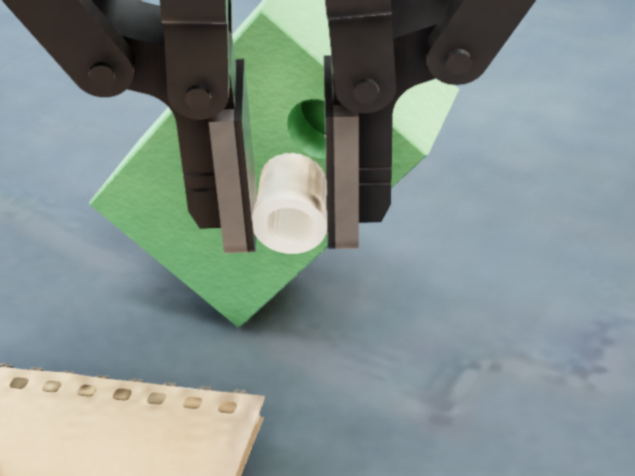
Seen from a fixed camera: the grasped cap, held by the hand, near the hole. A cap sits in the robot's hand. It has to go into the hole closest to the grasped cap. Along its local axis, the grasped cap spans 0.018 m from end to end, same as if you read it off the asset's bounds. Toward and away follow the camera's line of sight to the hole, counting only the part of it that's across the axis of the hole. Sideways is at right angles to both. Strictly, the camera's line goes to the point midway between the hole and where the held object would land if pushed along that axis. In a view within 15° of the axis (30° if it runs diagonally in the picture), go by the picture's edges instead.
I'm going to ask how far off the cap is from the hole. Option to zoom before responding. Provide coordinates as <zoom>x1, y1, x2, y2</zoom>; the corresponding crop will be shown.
<zoom>190, 0, 450, 260</zoom>
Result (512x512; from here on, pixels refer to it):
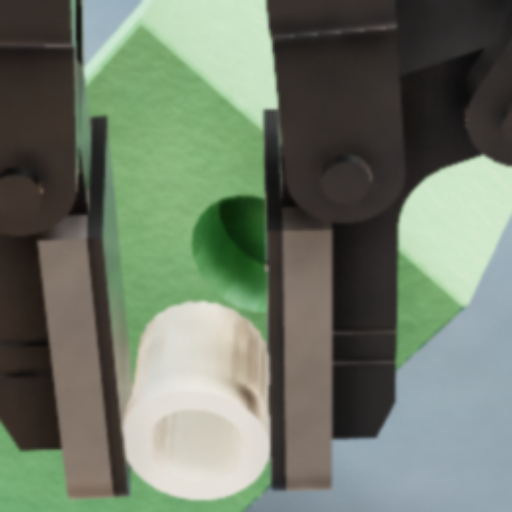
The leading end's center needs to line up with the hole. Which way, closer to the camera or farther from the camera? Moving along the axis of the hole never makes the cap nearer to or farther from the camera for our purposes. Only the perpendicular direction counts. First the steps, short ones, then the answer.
Leading end at (203, 341), hole at (255, 254)
Gap along the axis ≈ 28.1 mm
Pushed straight in, it lands at (275, 223)
Its miss has a component of 37.1 px closer to the camera
Scale that way ≈ 6.91 px/mm
Offset = 37.1 / 6.91 = 5.4 mm
Answer: farther
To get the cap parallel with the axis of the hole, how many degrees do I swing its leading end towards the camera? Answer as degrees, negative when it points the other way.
-1
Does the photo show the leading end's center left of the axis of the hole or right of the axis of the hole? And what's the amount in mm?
right, 0.1 mm
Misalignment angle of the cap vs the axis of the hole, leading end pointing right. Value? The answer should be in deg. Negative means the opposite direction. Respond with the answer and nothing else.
-16
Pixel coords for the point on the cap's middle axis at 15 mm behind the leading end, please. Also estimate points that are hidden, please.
(195, 429)
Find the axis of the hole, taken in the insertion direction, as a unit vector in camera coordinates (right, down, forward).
[0.29, -0.54, 0.79]
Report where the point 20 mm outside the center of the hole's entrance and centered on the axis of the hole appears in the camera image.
(205, 337)
